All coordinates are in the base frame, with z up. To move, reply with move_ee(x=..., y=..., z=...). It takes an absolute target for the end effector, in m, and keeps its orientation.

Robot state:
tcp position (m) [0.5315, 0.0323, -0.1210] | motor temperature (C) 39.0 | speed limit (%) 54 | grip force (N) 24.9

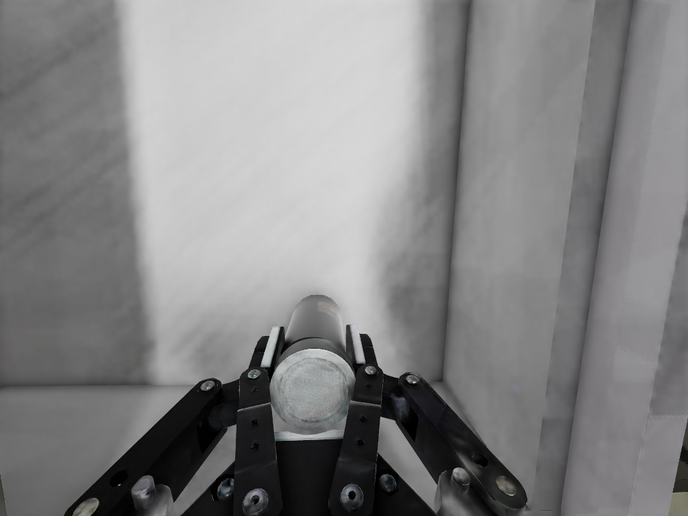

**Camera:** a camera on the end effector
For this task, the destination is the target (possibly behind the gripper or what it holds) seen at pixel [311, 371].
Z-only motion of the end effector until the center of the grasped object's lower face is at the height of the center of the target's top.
move_ee(x=0.5315, y=0.0323, z=-0.1337)
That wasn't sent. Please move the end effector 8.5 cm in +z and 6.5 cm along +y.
move_ee(x=0.5315, y=0.0973, z=-0.0360)
